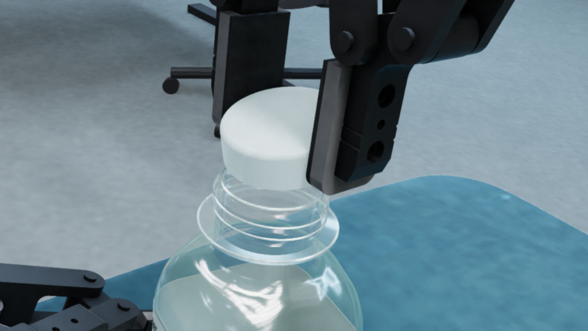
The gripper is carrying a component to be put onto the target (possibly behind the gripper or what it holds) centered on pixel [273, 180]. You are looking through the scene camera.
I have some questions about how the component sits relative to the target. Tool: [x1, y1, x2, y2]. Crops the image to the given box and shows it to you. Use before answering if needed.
[190, 40, 440, 290]
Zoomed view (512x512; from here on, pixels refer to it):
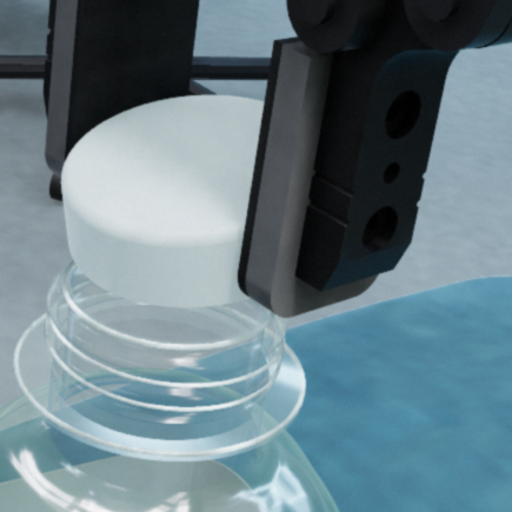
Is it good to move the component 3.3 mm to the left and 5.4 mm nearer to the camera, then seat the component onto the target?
No. Tilt the component's top 10 degrees to the right and 8 degrees further from the camera, pivoting on its lower end. Then make that move, and guide it straight on.
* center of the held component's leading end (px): [200, 226]
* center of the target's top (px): [170, 287]
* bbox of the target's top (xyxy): [59, 235, 278, 345]
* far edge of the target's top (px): [177, 236]
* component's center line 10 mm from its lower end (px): [194, 169]
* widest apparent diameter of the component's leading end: 265 px
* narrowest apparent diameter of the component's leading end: 151 px
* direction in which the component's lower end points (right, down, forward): [0.07, 0.81, 0.59]
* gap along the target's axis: 7.8 mm
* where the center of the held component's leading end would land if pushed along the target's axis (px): [194, 272]
